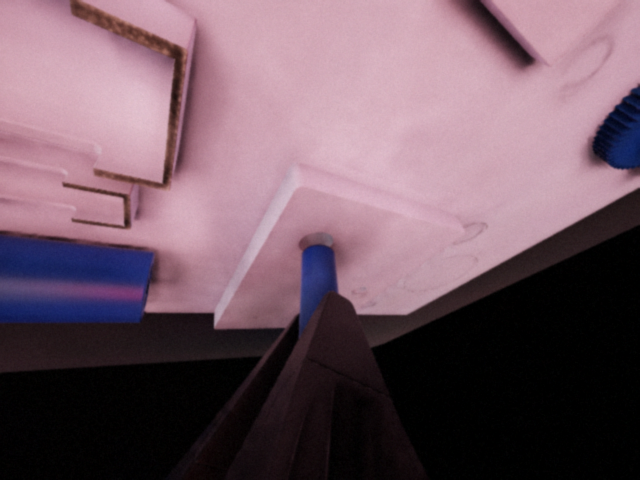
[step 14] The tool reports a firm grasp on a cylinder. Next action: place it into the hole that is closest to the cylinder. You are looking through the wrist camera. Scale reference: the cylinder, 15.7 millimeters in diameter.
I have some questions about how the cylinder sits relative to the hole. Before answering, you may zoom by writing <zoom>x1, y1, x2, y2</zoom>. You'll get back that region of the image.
<zoom>250, 210, 380, 340</zoom>
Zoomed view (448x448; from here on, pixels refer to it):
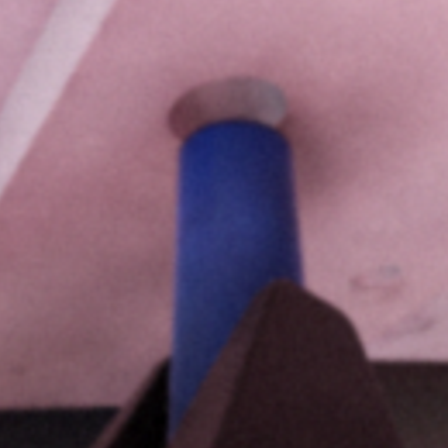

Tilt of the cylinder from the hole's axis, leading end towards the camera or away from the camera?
away

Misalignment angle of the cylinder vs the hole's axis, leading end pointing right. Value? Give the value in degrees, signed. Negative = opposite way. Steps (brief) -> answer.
Leading end at (235, 156)
20 mm back along its center line: (239, 281)
If it were straight, that would be at (266, 292)
The difference has a component of 23.2 px left
At about 8.28 px/mm, that's 23.2 / 8.28 = 2.8 mm
Its rear end leans asin(2.8 / 20) = 8° that way, so its leading end points right
Answer: 8
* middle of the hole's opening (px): (227, 114)
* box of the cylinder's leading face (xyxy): [177, 115, 293, 193]
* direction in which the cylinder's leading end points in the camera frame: [-0.03, -0.70, 0.71]
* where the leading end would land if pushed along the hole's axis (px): (226, 113)
